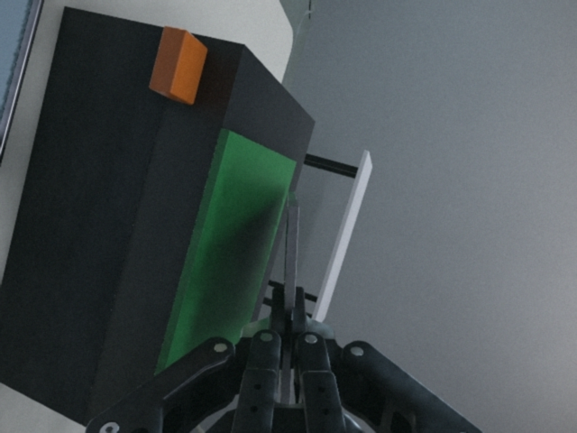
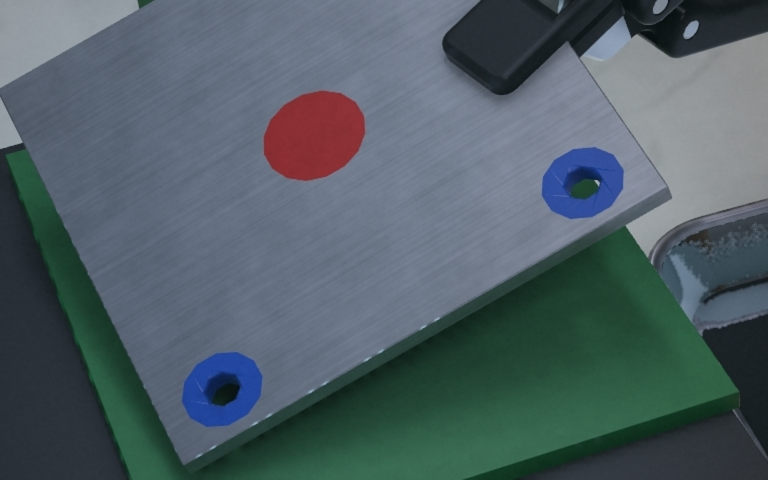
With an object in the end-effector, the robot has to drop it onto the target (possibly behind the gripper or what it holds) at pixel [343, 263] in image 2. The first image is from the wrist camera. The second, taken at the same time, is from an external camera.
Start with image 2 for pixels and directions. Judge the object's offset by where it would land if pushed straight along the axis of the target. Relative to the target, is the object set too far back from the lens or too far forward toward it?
Too far back from the lens, 3 mm.
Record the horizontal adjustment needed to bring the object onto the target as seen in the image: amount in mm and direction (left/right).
1 mm right
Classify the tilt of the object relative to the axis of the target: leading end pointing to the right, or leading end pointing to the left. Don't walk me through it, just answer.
right
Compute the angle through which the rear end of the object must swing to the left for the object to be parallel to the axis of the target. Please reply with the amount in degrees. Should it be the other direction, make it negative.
-12
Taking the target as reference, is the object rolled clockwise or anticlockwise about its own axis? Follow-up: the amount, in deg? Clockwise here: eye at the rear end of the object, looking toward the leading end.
3° anticlockwise
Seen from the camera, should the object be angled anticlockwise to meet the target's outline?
No
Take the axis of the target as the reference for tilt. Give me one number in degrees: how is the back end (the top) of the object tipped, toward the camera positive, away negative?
+17°
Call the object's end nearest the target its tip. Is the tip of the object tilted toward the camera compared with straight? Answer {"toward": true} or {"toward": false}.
{"toward": false}
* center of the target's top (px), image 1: (237, 271)
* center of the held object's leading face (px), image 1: (283, 292)
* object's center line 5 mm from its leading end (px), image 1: (291, 293)
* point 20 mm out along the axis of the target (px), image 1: (265, 282)
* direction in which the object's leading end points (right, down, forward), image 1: [-1.00, -0.04, -0.01]
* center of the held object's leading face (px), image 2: (320, 147)
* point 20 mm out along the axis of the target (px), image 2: (333, 197)
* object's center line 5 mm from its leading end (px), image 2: (314, 135)
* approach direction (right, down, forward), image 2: [0.11, 0.77, 0.63]
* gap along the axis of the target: 33 mm
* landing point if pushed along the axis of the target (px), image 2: (337, 257)
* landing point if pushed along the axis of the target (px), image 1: (236, 275)
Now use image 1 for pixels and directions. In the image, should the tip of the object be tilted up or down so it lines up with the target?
up
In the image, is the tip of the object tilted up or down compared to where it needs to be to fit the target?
down
